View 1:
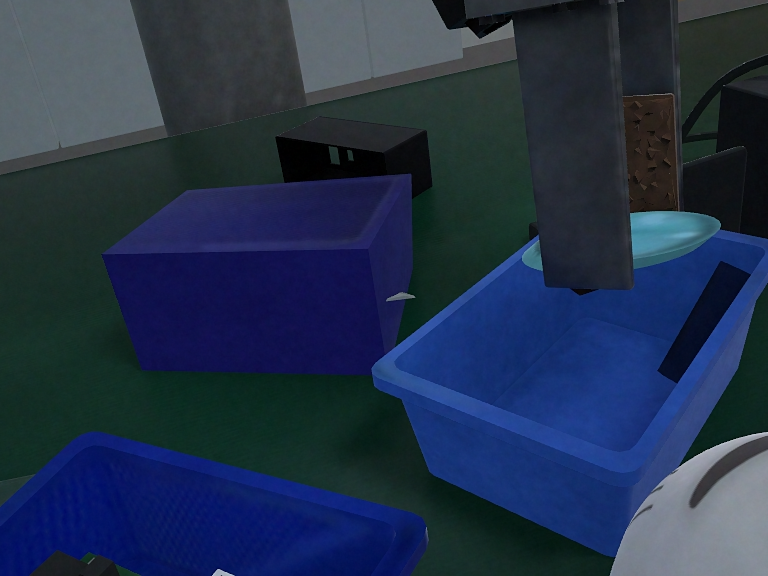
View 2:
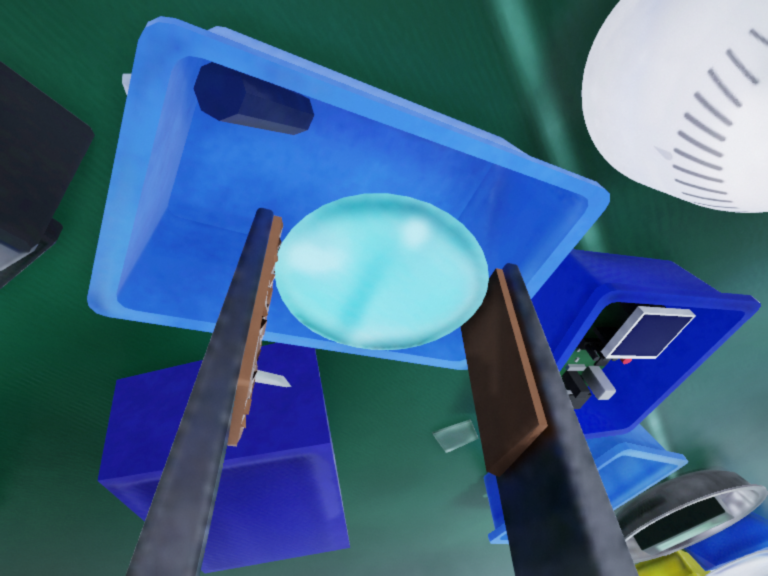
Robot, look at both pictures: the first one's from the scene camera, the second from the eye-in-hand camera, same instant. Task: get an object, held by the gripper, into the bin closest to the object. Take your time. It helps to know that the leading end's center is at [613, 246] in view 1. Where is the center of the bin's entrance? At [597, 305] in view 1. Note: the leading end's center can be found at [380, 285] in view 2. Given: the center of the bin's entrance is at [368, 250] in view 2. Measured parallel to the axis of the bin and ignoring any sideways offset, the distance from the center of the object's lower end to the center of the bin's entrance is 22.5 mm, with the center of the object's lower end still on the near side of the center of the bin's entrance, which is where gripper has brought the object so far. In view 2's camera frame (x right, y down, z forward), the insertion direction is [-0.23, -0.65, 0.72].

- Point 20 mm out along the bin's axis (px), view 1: [597, 255]
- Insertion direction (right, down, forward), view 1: [0.13, 0.86, 0.49]
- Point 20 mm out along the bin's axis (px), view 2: [382, 292]
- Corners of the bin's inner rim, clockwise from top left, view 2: [175, 22], [594, 202], [463, 362], [116, 305]
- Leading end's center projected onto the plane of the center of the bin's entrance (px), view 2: [364, 238]
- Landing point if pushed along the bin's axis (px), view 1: [612, 303]
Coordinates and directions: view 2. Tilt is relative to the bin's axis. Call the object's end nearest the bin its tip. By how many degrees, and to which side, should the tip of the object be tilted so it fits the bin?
11.8° to the left
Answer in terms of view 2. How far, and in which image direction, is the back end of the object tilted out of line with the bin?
11.8° to the left
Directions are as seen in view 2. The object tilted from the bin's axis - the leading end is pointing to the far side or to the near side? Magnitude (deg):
Near side, 3.1°
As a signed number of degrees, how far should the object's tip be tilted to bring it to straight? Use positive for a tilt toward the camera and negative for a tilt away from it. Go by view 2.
-3.1°
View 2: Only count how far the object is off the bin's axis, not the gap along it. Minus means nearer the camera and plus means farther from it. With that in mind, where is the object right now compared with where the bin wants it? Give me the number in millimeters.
-5.2 mm
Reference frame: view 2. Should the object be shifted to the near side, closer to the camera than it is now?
No
